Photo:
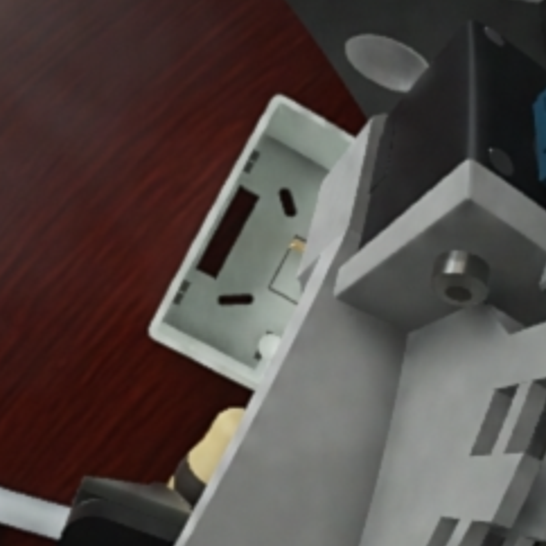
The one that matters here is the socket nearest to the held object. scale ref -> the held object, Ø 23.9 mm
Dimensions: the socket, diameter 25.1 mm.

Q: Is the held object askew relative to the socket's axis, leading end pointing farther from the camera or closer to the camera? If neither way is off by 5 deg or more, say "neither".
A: Closer
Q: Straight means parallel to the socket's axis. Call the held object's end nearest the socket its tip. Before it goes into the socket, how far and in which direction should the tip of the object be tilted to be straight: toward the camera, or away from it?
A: 14° away from the camera
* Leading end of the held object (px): [251, 416]
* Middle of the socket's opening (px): [388, 64]
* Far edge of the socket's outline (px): [381, 83]
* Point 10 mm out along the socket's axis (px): [378, 89]
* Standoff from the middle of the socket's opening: 111 mm
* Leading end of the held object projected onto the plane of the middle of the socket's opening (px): [405, 72]
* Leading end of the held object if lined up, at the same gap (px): [233, 407]
